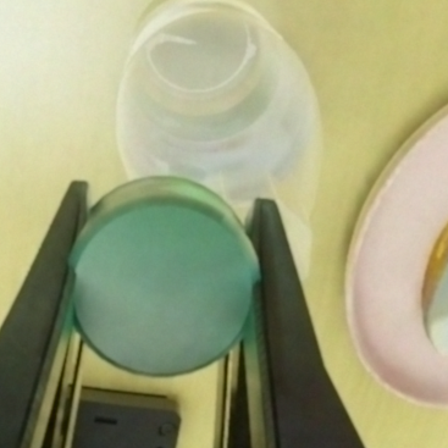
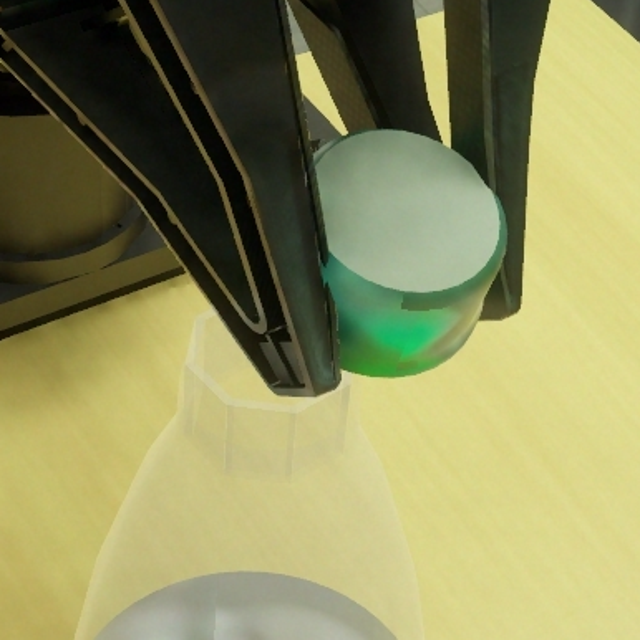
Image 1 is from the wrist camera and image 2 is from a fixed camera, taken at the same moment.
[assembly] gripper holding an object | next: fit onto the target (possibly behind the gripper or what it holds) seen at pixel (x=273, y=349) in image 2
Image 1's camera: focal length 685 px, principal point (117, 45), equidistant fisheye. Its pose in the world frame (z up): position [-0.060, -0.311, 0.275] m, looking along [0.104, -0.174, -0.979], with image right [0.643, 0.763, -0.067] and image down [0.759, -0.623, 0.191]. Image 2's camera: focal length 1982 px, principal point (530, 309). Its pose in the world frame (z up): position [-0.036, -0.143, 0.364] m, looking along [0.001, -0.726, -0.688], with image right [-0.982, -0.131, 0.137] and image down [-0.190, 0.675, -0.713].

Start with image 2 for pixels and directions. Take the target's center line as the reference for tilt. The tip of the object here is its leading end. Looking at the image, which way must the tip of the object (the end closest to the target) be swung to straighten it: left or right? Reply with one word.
right
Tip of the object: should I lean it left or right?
Right.
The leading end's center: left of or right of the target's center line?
Right
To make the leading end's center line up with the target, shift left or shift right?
Left
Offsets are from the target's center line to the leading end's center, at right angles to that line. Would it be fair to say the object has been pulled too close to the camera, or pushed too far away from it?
pushed
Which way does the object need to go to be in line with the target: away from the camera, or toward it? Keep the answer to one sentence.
It needs to go toward the camera.
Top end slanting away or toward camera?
toward
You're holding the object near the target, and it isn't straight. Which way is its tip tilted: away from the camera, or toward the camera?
away
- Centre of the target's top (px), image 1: (248, 256)
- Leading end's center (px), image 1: (160, 263)
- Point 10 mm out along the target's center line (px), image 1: (254, 283)
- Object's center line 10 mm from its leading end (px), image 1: (161, 278)
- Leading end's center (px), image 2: (373, 282)
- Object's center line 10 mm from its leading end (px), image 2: (389, 244)
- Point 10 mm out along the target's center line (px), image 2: (276, 299)
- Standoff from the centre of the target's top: 5.8 mm
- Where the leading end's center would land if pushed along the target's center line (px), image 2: (370, 311)
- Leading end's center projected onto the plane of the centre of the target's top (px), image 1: (161, 248)
